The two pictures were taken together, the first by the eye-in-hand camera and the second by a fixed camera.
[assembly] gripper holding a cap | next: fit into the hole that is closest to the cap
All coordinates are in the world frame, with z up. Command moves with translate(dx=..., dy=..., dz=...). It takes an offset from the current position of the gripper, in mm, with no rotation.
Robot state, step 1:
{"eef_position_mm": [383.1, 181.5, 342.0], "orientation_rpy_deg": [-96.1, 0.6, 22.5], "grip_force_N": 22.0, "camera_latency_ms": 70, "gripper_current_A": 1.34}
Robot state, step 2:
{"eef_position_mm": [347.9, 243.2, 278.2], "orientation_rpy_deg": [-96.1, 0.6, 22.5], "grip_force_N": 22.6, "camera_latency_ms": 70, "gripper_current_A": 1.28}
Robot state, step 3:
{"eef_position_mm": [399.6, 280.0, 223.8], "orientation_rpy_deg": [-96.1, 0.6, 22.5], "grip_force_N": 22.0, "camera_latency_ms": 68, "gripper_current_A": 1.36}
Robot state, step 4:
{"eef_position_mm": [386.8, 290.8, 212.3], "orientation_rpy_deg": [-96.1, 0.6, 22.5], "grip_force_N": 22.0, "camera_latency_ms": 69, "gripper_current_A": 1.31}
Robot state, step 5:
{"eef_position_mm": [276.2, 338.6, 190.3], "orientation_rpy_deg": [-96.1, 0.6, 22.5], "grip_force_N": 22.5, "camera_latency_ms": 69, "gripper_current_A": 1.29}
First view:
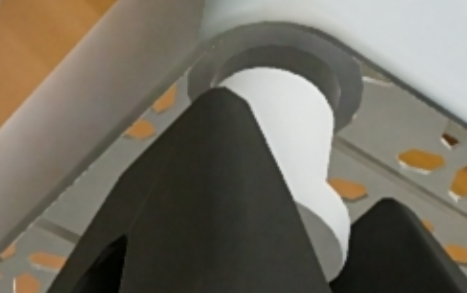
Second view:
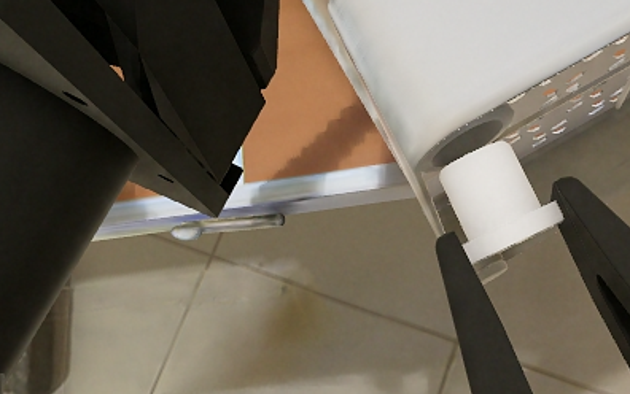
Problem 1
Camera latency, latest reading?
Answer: 69 ms
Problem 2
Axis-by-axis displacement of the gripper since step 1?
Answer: [-106.9, 157.1, -151.7]
